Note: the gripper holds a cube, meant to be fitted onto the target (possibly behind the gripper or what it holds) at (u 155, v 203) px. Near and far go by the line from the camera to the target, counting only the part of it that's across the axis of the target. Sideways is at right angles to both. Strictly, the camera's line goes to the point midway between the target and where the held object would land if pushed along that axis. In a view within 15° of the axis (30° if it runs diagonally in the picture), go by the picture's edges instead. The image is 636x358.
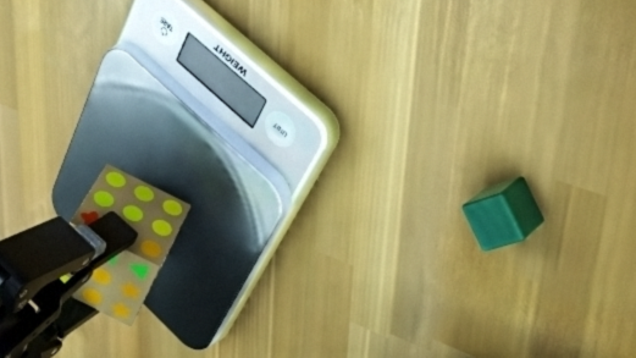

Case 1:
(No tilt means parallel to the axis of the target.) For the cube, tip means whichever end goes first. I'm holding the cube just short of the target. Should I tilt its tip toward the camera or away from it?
Toward the camera.
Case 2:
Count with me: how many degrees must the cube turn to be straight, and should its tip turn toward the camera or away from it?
10 degrees, toward the camera.
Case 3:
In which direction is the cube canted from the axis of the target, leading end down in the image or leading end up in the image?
Up
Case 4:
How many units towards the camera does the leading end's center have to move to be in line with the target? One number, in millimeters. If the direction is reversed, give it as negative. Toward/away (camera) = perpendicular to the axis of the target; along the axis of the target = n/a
1.4
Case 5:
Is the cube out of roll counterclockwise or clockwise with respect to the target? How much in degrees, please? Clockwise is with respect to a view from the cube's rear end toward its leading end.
0°
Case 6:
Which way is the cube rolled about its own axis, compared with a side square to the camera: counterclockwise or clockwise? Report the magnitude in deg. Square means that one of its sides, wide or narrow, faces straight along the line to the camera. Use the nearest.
Counterclockwise, 4°
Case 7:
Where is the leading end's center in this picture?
(135, 214)
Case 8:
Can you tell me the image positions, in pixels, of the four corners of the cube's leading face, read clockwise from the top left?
(107, 163), (191, 204), (162, 264), (82, 224)
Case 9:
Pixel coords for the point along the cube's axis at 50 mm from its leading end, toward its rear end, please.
(104, 269)
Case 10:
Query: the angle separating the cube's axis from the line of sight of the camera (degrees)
45°
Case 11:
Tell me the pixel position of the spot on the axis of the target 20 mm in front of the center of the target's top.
(133, 215)
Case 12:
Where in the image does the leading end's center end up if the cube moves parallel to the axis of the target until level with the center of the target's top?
(154, 204)
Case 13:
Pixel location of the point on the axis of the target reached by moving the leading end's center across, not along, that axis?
(136, 214)
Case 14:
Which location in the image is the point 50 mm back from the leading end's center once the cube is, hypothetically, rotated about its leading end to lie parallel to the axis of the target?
(75, 247)
